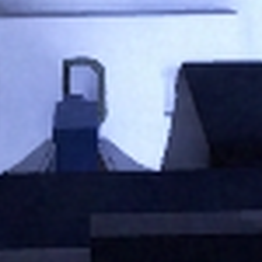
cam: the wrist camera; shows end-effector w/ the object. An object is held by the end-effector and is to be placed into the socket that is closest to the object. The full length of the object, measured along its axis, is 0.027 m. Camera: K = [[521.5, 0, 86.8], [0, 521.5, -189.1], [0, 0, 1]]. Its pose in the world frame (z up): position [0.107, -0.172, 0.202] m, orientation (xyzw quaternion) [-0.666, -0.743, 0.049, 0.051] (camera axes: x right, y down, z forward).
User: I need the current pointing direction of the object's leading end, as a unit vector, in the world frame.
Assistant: [-0.01, -0.01, -1.00]

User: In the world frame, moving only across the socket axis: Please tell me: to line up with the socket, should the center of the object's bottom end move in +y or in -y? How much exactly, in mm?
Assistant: 2 mm +y

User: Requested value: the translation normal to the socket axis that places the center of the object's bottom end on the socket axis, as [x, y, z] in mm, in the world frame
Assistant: [-1.9, 2.3, 0.0]

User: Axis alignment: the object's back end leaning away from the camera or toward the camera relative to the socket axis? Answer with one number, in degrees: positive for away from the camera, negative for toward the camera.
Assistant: 1

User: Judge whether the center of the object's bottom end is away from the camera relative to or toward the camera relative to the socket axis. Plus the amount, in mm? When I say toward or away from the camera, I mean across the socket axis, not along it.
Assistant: 2 mm away

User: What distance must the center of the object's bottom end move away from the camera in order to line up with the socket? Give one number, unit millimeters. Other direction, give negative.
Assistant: -2
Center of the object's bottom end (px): x=76, y=123
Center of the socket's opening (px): x=84, y=94
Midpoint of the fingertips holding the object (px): x=74, y=152
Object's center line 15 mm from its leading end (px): x=76, y=148
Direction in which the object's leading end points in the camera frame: [-0.02, 0.13, 0.99]

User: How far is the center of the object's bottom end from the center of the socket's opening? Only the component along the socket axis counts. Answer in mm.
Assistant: Hard to tell from this far: roughly 3 to 24 mm. A closer look would help.
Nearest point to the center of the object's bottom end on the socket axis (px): x=84, y=117
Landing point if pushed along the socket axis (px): x=77, y=99
